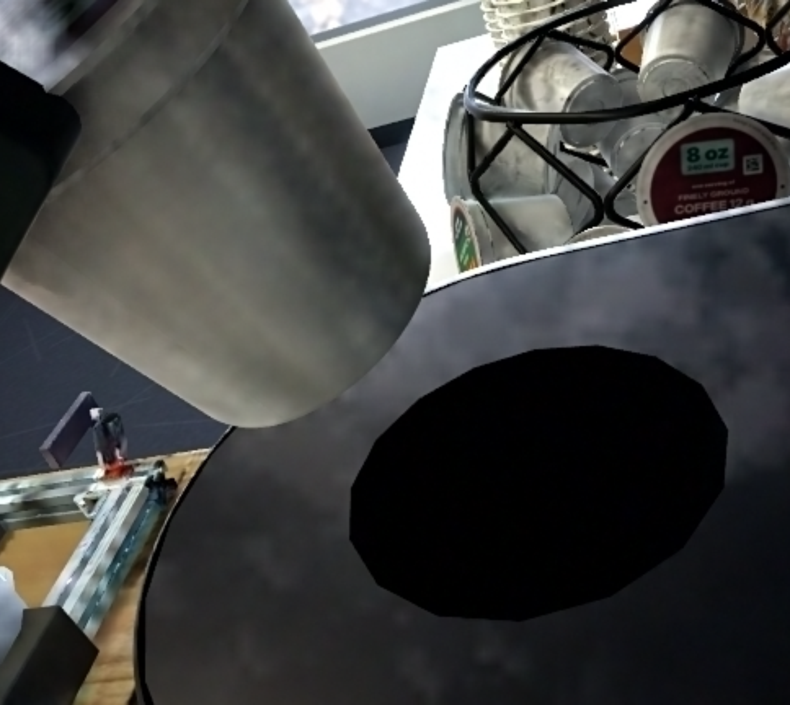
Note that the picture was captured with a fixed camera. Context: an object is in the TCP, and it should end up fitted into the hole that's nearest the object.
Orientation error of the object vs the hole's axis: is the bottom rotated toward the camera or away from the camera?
Away
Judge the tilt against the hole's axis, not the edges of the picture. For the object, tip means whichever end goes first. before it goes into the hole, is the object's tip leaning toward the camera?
no
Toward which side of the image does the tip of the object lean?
Right
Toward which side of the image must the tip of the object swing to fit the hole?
Left
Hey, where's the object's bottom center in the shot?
(316, 315)
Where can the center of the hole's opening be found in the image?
(528, 462)
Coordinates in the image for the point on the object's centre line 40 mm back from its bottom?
(70, 61)
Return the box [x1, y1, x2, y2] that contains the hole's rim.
[349, 348, 726, 620]
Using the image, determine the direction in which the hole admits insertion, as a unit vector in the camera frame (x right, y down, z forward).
[0.29, 0.80, 0.53]
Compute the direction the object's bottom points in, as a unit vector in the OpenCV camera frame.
[0.49, 0.58, 0.65]
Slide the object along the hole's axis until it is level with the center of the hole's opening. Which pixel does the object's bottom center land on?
(400, 502)
